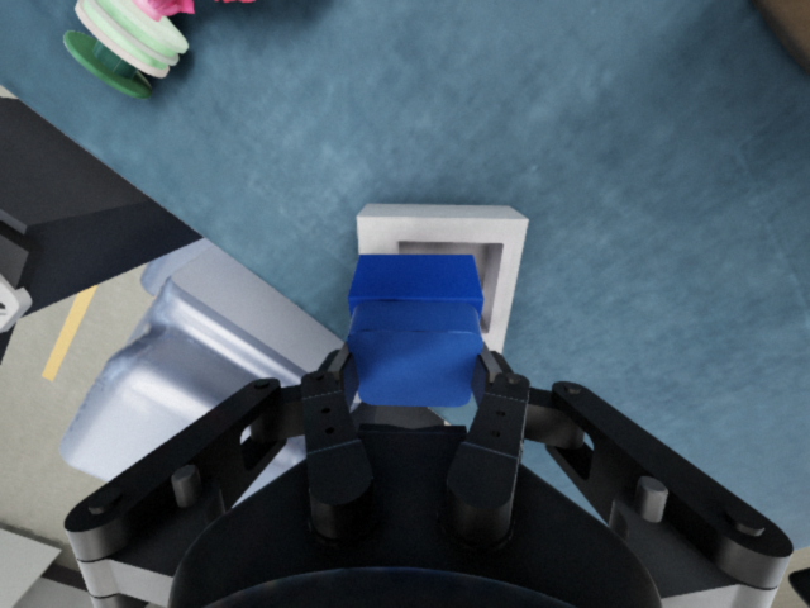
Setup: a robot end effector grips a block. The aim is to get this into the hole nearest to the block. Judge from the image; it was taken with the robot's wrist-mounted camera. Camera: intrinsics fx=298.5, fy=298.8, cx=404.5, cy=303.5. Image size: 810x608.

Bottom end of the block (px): [415, 298]
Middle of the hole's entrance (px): [445, 290]
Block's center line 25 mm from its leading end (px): [415, 326]
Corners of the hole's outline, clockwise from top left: [395, 240], [504, 243], [488, 333], [396, 331]
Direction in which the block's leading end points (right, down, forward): [0.04, -0.66, 0.75]
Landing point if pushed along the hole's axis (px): [415, 290]
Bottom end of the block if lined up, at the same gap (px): [447, 298]
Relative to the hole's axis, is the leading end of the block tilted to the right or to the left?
Right
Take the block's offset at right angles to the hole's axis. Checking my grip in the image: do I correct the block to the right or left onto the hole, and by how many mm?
Right, 19.5 mm
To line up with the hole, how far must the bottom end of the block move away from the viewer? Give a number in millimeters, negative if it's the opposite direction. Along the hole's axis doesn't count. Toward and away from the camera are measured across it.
2.5
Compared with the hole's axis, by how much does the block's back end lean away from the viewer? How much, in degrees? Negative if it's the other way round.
13
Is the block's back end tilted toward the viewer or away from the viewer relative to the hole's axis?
Away
